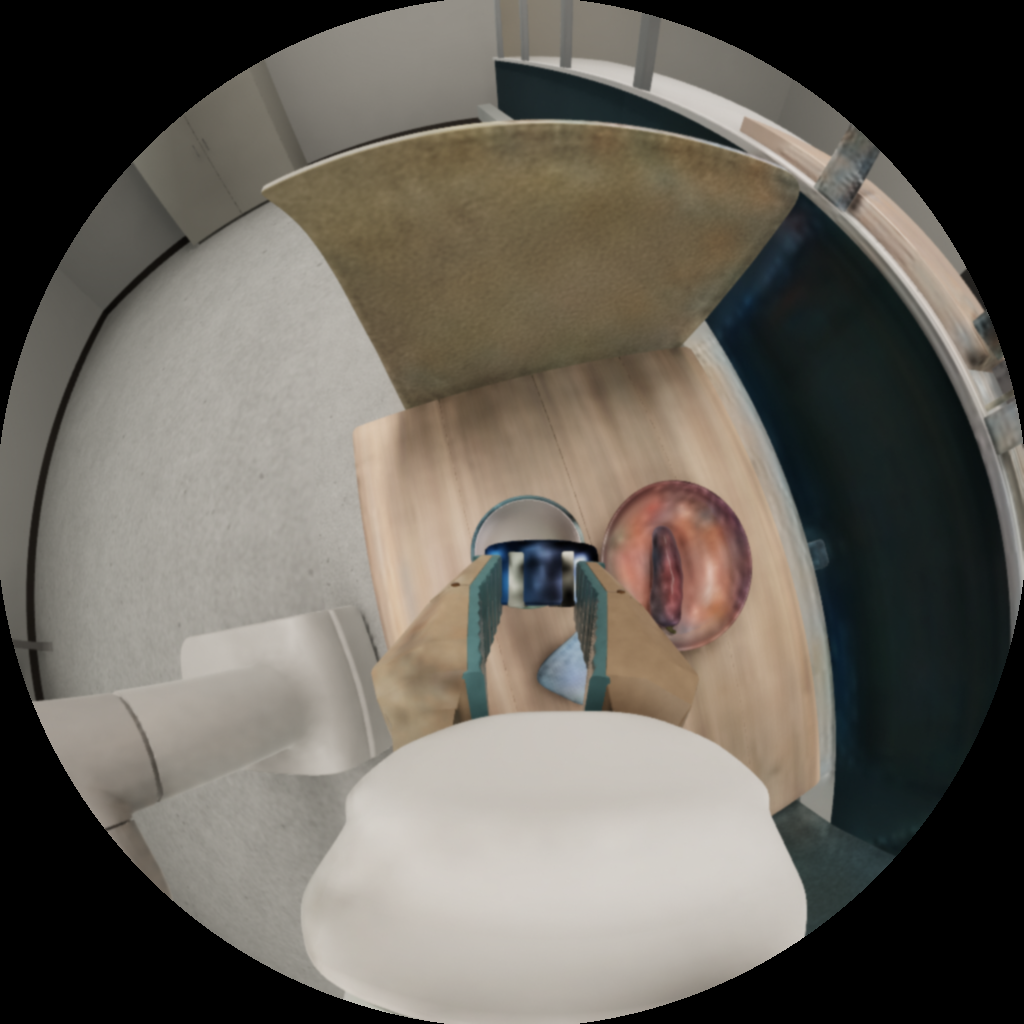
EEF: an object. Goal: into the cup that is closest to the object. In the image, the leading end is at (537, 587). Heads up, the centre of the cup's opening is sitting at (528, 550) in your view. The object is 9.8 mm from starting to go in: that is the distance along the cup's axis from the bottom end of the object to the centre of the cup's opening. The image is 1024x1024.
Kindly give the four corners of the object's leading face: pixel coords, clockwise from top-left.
(505, 569), (569, 568), (569, 606), (505, 606)
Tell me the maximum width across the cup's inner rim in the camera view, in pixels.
109 px
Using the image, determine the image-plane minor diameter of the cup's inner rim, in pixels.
106 px
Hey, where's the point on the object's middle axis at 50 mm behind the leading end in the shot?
(538, 584)
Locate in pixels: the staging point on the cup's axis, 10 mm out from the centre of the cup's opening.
(528, 548)
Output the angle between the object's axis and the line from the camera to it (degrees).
3 degrees
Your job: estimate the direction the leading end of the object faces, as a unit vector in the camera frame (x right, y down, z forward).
[0.06, 0.26, 0.96]
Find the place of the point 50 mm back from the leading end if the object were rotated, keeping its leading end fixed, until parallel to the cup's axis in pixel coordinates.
(539, 585)
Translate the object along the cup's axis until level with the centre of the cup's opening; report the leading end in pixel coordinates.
(537, 588)
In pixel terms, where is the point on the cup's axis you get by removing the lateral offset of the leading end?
(528, 548)
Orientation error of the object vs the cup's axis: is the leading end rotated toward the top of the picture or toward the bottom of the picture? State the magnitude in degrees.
Down, 1 degree
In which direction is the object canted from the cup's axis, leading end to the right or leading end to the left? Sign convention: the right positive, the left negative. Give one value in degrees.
1
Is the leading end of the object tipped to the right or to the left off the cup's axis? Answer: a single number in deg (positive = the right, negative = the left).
1
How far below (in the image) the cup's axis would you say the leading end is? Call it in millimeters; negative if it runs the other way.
34.0
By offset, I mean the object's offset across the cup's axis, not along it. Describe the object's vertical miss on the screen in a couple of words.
Too far down
